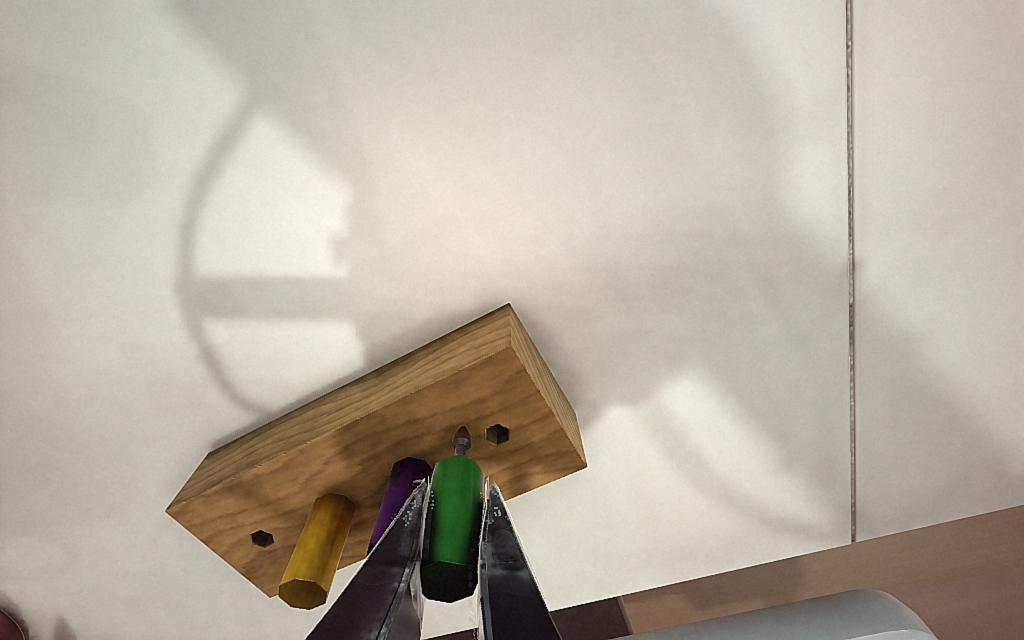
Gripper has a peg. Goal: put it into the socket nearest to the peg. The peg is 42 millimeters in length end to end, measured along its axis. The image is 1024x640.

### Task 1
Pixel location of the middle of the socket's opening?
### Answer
(497, 435)
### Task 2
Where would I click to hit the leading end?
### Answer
(463, 428)
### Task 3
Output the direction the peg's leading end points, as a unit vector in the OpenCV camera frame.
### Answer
[-0.01, -0.45, 0.89]
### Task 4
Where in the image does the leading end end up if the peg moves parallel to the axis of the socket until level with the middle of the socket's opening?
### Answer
(463, 421)
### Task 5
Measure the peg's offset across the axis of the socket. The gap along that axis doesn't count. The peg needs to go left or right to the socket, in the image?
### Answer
Right
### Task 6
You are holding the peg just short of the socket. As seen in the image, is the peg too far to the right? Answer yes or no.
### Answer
No
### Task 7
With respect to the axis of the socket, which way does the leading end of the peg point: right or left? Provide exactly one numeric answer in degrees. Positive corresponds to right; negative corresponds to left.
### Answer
1
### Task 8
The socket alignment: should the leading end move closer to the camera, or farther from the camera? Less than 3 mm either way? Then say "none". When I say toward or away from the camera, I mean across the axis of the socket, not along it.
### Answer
Farther
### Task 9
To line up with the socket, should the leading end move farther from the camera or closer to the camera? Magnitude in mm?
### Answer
3.9 mm farther
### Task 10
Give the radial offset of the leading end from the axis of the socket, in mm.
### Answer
9.6
